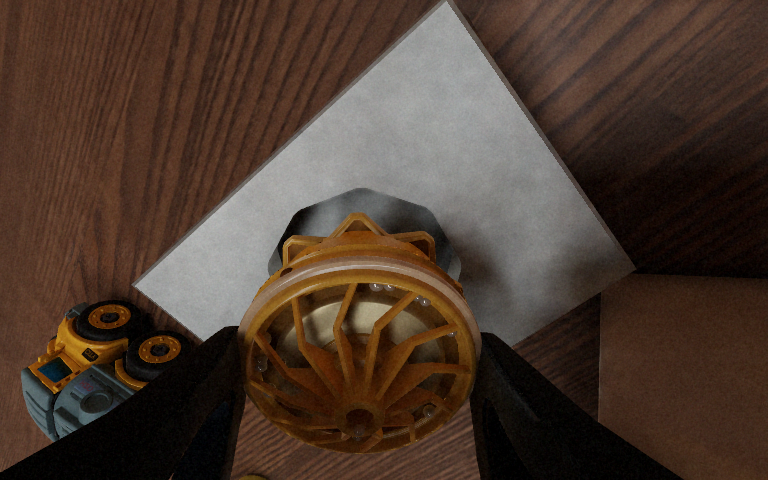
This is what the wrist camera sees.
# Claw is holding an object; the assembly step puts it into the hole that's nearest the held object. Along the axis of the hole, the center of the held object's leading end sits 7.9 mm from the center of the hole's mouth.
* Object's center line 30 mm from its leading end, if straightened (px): (355, 389)
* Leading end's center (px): (361, 303)
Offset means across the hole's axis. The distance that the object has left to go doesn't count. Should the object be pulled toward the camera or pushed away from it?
pulled
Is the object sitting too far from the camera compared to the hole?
Yes
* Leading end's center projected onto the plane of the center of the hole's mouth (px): (362, 287)
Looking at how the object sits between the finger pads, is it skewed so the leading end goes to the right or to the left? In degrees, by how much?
0 degrees
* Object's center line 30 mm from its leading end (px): (357, 394)
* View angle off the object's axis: 35 degrees
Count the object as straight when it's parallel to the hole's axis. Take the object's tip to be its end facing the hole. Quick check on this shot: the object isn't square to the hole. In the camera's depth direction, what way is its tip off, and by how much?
Toward the camera, 3°
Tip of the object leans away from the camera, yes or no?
No
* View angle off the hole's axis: 30 degrees
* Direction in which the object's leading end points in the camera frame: [-0.02, -0.45, 0.89]
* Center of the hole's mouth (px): (364, 280)
